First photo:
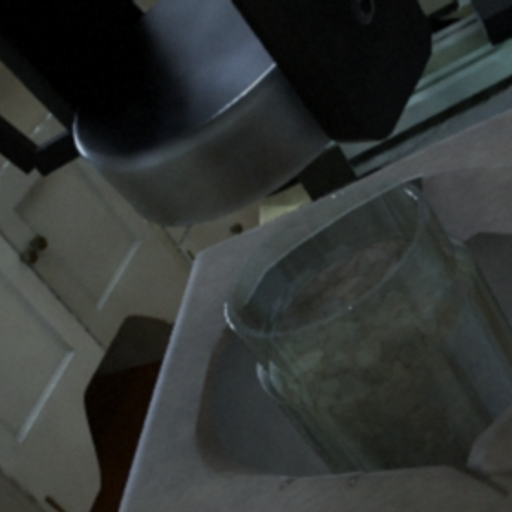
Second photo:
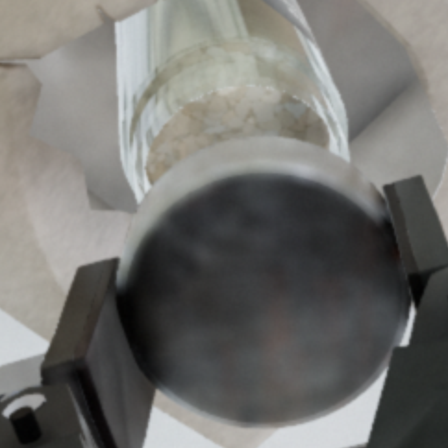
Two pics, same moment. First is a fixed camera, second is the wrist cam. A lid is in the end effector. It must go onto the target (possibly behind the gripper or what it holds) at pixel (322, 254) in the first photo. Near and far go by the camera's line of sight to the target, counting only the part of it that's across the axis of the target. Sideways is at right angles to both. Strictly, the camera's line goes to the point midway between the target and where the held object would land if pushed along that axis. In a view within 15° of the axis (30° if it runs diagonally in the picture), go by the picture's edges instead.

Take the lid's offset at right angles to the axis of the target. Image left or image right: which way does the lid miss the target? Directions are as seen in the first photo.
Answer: Image right
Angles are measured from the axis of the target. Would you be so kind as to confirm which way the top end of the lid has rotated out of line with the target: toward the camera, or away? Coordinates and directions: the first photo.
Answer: Toward
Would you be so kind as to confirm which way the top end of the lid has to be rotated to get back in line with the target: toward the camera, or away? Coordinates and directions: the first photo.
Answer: Away
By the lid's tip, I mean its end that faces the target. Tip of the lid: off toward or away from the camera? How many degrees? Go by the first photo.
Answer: Away, 10°
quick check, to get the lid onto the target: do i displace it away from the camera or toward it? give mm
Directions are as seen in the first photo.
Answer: toward the camera, 1 mm
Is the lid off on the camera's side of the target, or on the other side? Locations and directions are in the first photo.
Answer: the other side
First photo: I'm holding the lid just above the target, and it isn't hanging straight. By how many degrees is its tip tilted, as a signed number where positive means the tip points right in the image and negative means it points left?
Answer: 5°
